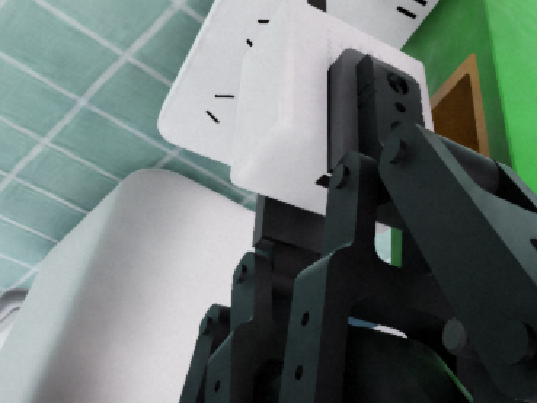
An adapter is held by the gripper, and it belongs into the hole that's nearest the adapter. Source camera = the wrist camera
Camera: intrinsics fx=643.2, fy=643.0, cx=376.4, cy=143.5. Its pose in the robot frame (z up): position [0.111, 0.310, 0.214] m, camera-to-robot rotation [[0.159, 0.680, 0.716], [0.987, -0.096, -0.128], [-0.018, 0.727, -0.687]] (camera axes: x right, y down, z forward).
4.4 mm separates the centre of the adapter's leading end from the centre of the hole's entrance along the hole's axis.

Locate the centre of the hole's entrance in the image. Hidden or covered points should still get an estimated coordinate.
[443, 163]
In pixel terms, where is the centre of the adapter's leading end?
[405, 146]
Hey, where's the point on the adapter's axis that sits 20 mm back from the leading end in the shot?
[348, 122]
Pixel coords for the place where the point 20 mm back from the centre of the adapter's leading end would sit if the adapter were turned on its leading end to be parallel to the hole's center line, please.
[345, 120]
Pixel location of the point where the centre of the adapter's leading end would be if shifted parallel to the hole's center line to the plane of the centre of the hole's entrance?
[417, 152]
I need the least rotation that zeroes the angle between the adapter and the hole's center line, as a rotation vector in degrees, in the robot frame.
[4, -3, 4]
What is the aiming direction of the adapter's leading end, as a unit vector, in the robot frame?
[0.70, 0.71, -0.09]
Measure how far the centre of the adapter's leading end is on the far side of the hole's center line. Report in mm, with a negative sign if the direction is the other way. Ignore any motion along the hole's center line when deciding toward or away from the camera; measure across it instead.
17.7
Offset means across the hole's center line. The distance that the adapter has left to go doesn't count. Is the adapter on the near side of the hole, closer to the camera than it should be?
No
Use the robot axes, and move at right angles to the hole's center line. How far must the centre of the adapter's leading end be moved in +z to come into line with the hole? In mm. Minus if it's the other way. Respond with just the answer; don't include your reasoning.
13.3
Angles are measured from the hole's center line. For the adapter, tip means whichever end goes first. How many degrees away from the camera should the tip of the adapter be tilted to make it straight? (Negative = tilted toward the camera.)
-7°
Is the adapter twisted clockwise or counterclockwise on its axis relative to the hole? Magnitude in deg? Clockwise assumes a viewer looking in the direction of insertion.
0 degrees
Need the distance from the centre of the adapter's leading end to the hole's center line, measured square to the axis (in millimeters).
17.7
